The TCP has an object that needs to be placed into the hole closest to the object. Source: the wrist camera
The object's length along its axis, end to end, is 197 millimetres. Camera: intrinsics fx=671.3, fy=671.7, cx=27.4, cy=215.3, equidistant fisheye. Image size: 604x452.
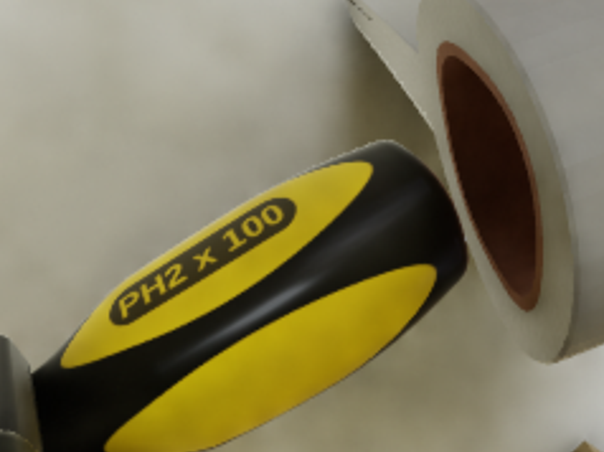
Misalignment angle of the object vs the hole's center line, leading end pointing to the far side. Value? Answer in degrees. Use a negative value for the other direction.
+5

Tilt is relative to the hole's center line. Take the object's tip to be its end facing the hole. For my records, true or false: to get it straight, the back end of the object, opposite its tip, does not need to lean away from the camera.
False
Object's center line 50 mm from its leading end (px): (148, 375)
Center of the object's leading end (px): (436, 197)

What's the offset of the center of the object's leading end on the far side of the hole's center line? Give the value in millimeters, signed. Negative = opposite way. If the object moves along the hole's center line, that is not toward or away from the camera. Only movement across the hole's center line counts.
+8.1
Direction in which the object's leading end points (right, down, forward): [0.81, -0.52, -0.25]
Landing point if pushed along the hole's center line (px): (475, 184)

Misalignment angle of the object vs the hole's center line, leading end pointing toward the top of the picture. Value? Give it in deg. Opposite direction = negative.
+15

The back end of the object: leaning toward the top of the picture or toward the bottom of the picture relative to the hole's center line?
Down
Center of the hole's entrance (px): (487, 175)
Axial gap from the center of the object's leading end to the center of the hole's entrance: 6.4 mm
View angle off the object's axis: 74°
